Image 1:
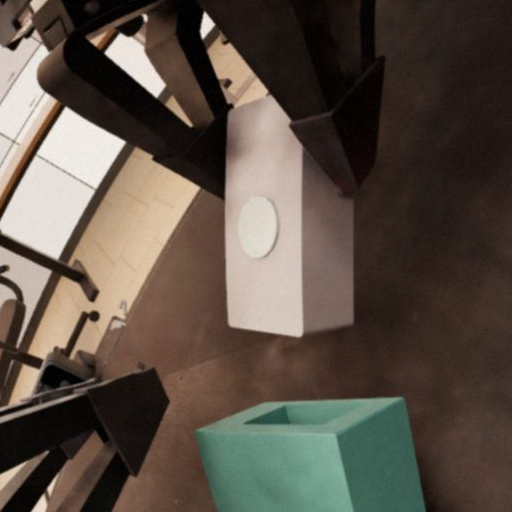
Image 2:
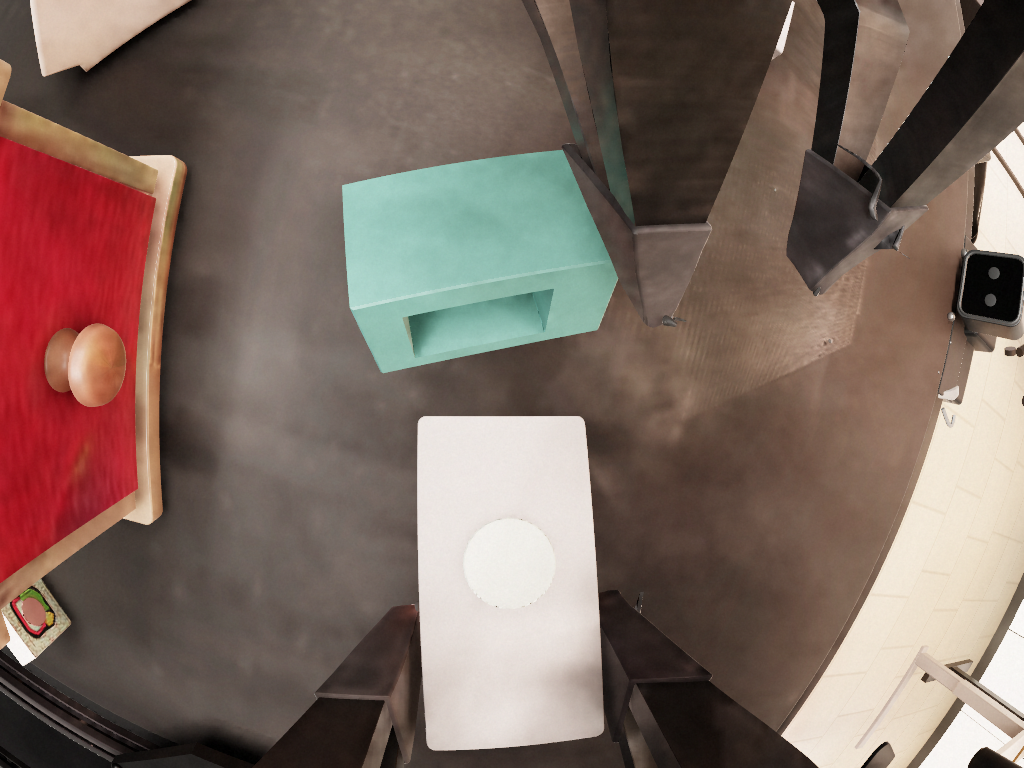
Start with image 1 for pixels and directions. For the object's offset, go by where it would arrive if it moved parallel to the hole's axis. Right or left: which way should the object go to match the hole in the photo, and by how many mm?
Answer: Left, 1.4 mm

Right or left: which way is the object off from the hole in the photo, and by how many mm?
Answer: Right, 1.4 mm

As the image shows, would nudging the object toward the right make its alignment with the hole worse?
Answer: Yes

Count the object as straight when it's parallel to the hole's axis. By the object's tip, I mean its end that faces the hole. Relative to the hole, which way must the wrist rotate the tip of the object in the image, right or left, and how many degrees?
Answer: Right, 9 degrees

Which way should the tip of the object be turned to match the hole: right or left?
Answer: Right

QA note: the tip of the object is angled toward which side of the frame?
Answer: Left

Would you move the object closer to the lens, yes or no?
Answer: No

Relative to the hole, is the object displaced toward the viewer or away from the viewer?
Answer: Toward the viewer

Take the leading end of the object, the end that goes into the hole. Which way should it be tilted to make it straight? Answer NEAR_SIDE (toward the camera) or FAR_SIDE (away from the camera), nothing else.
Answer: NEAR_SIDE

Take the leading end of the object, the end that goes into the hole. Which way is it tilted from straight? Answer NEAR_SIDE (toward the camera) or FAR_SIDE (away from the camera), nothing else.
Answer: FAR_SIDE
